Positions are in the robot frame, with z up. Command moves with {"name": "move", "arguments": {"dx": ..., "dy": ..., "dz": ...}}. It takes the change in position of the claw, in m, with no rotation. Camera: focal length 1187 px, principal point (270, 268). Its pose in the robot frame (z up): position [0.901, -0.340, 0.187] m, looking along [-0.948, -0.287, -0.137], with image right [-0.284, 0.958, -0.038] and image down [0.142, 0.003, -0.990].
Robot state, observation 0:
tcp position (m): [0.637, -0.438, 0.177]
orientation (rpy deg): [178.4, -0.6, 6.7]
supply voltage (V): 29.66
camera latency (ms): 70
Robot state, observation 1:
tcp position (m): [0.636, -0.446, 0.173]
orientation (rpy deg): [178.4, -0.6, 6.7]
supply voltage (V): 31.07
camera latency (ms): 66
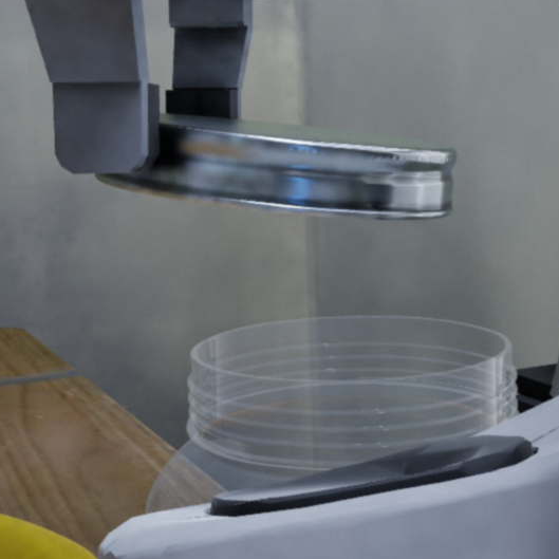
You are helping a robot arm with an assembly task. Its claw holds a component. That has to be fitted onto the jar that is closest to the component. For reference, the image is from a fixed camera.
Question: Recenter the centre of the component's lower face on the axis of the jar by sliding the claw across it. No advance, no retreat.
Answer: {"name": "move", "arguments": {"dx": -0.005, "dy": 0.016, "dz": 0.000}}
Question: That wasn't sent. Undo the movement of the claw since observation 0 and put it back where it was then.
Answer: {"name": "move", "arguments": {"dx": 0.001, "dy": 0.008, "dz": 0.004}}
